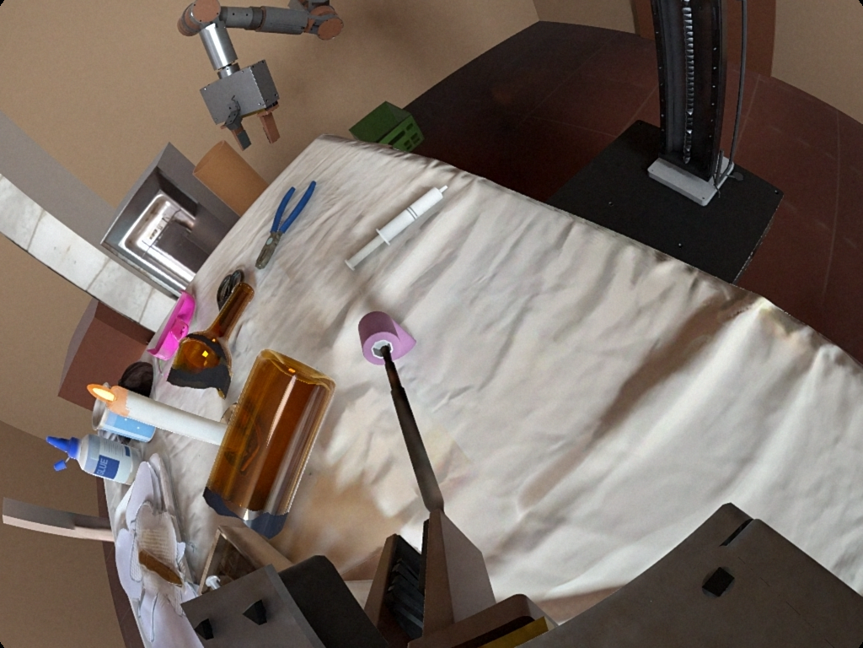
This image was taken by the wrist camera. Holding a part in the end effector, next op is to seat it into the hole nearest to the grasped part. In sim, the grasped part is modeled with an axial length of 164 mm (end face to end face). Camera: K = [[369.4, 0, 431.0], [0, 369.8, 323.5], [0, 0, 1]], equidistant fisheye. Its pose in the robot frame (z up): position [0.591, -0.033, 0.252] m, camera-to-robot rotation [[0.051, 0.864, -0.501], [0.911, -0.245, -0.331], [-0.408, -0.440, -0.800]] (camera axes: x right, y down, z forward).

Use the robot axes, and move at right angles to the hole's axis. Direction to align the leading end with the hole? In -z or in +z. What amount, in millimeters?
-z, 1 mm
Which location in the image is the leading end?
[384, 348]
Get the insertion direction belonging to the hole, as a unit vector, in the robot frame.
[-0.85, -0.41, -0.35]
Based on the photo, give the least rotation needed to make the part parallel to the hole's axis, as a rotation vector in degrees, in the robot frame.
[0, 0, 0]
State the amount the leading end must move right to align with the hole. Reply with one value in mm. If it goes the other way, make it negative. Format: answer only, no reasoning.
-2
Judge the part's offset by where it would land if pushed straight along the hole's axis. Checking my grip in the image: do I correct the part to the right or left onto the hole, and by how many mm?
Left, 2 mm
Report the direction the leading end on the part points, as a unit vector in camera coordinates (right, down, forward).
[-0.26, -0.47, 0.84]
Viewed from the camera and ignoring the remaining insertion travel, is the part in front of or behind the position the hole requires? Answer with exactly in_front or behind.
in_front
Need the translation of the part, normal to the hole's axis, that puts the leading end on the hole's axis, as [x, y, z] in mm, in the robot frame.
[1.5, -2.1, -1.3]
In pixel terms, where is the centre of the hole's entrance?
[382, 349]
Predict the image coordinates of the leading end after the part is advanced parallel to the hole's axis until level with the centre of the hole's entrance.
[383, 345]
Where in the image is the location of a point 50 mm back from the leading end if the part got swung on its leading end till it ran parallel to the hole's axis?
[399, 395]
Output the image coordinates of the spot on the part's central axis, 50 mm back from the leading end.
[399, 395]
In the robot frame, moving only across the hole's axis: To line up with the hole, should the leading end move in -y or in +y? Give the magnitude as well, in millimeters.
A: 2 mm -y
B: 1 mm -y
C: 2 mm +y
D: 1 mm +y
A
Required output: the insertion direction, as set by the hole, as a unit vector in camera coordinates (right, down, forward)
[-0.27, -0.48, 0.84]
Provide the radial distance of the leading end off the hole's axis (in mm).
3 mm
